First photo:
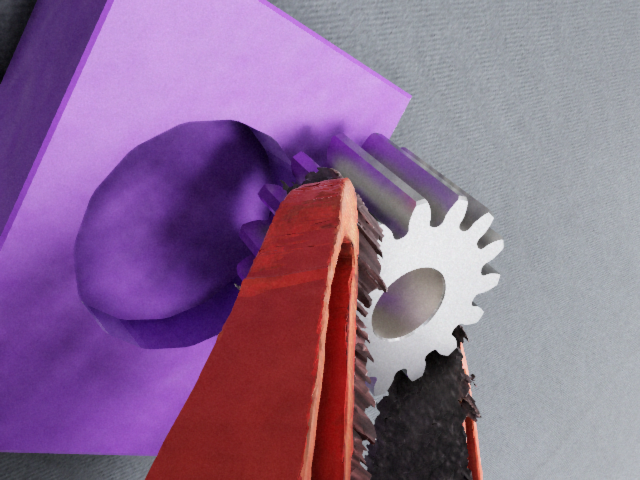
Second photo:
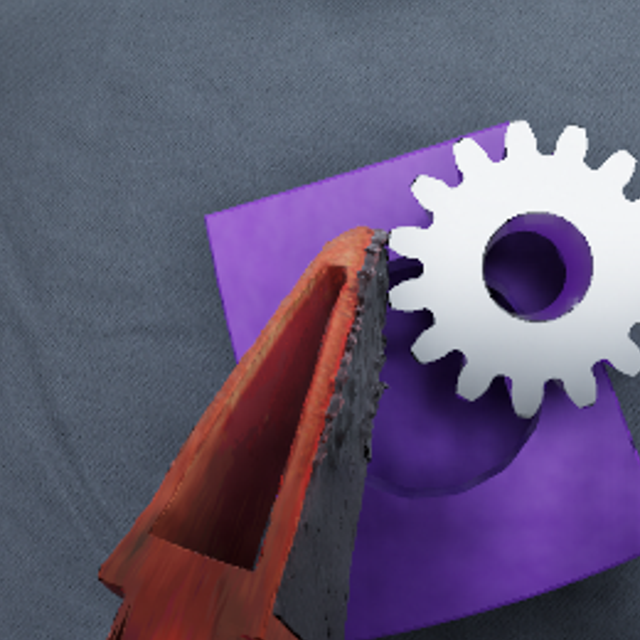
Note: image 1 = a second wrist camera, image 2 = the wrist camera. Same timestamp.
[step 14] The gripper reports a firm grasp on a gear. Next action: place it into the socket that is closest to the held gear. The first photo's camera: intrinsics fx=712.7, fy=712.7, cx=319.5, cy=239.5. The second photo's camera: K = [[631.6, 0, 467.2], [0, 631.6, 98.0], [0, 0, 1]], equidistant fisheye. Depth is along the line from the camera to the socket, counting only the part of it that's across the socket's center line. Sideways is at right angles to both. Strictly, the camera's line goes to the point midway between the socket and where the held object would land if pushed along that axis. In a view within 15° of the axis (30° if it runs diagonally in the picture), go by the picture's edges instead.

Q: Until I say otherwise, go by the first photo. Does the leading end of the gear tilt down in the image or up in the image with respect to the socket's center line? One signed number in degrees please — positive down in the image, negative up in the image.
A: -8
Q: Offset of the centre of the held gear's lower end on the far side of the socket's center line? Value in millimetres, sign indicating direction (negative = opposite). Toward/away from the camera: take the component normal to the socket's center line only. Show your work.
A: Leading end at [333, 229], socket at [199, 240]
Gap along the axis ≈ 5.9 mm
Pushed straight in, it lands at [316, 217]
Its miss has a component of 77.7 px away from the camera
Scale that way ≈ 3.88 px/mm
Offset = 77.7 / 3.88 = 20.0 mm
=> 20.0
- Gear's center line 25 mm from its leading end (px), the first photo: [407, 303]
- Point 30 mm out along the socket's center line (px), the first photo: [291, 324]
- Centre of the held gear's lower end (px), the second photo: [524, 272]
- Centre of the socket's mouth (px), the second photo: [419, 377]
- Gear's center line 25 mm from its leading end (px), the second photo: [537, 266]
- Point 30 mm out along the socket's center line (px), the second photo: [400, 377]
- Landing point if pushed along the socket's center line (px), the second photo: [521, 277]
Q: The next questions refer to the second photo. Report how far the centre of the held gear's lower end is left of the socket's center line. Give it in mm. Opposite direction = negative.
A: -18.7
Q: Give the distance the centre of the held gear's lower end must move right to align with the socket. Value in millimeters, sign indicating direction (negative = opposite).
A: -18.7
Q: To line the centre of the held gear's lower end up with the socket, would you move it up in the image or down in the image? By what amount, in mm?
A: Down, 18.7 mm
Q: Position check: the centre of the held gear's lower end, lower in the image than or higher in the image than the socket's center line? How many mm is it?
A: Higher, 18.7 mm
